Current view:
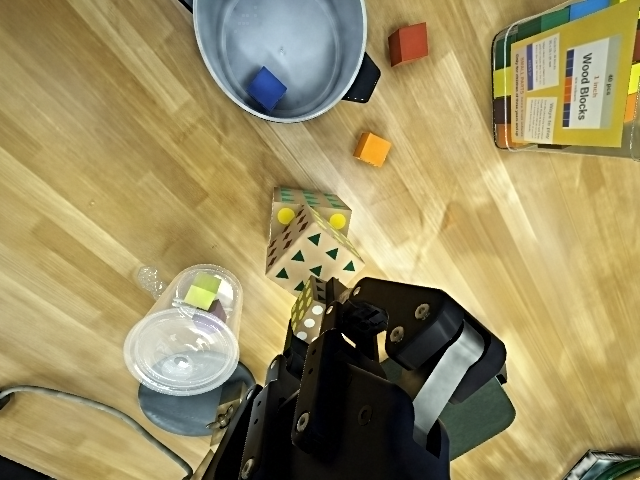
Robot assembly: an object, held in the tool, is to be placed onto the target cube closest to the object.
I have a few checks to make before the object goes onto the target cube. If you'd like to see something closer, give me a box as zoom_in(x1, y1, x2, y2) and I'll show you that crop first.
zoom_in(210, 190, 390, 370)
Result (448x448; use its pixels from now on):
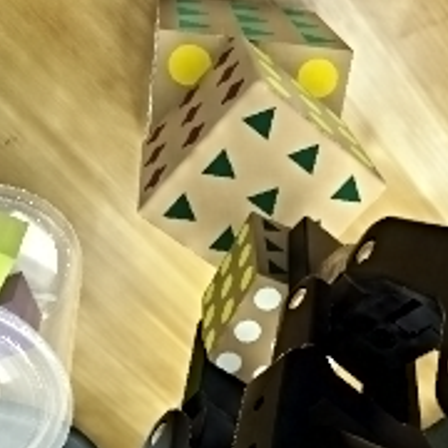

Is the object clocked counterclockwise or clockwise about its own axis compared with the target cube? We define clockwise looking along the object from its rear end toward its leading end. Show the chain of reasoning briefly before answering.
Across its leading end, its midline runs from (225, 254) to (321, 293)
Matched to the target cube, that would run from (233, 243) to (313, 302)
So it's rolled about 15° counterclockwise
Answer: Counterclockwise

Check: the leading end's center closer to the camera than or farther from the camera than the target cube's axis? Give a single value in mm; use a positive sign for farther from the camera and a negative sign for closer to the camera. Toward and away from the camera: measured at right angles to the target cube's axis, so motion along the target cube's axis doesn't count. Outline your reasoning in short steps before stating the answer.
Leading end at (274, 274), target cube at (265, 200)
Gap along the axis ≈ 21.7 mm
Pushed straight on, it lands at (263, 234)
Its miss has a component of 31.6 px farther from the camera
Scale that way ≈ 2.96 px/mm
Offset = 31.6 / 2.96 = 10.7 mm
Answer: 10.7

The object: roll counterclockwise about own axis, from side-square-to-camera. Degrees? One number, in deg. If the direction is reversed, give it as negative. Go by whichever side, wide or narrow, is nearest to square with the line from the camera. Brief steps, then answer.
Across its leading end, its midline runs from (225, 254) to (321, 293)
Square to the camera, that would run from (220, 282) to (328, 265)
So it's rolled about 35° clockwise
Answer: -35

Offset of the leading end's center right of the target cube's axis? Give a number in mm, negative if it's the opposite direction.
-3.3

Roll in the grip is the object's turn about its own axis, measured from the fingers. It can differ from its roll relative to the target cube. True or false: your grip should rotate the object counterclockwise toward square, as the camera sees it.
False

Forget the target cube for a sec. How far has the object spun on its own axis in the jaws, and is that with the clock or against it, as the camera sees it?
14 degrees against the clock

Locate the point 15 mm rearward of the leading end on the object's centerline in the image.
(279, 307)

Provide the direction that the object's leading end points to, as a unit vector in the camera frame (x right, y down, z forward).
[-0.08, -0.37, 0.93]

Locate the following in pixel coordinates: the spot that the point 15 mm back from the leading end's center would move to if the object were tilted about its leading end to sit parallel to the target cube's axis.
(283, 306)
